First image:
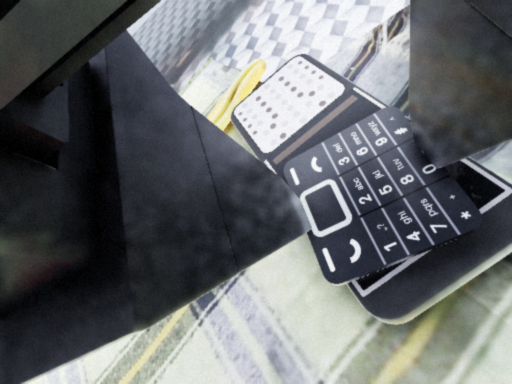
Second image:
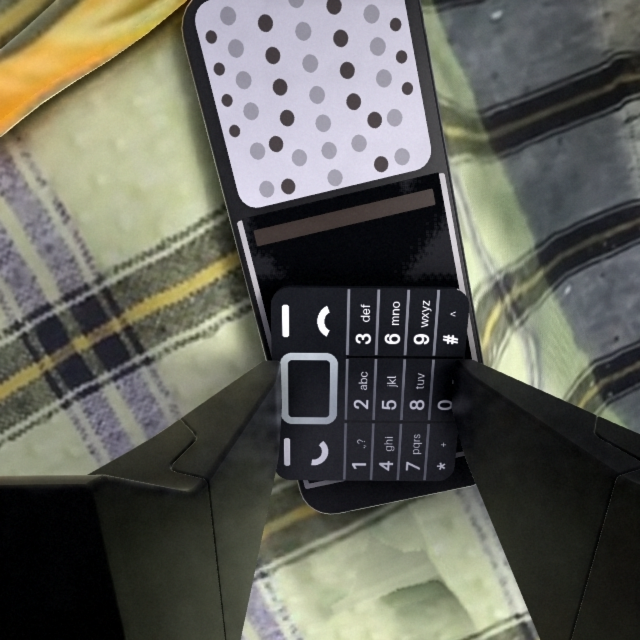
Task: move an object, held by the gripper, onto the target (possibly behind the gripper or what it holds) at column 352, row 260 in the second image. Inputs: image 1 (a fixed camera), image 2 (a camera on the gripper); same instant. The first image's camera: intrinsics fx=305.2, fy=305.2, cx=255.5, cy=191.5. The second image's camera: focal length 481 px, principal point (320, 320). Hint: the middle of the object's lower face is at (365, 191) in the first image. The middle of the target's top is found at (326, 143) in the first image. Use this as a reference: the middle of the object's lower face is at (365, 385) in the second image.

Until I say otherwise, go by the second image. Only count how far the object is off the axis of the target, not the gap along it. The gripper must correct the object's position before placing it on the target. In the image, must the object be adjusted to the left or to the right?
To the left
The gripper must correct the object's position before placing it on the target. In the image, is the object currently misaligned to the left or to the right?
To the right
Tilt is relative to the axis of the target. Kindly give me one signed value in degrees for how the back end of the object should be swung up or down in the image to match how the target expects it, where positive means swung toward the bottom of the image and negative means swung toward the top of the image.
-5°
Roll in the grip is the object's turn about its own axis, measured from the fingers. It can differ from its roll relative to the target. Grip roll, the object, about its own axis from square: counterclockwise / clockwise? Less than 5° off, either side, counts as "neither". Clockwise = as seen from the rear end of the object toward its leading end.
neither
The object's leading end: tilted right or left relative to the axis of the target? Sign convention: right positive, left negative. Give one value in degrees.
0
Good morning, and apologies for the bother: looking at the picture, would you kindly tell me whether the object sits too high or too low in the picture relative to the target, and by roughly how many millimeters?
Too low, by 27.9 mm
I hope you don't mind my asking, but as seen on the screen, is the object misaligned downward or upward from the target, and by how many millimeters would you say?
Downward, 27.9 mm
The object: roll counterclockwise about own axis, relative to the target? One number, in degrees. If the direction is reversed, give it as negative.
-14
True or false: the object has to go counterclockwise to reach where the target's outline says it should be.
True.
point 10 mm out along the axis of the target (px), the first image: (317, 126)
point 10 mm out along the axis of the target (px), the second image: (355, 264)
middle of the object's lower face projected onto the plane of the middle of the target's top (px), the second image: (364, 381)
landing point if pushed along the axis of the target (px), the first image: (367, 196)
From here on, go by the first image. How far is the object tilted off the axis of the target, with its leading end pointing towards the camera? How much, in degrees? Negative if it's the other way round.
-5
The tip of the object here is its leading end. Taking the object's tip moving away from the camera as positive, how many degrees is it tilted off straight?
5°
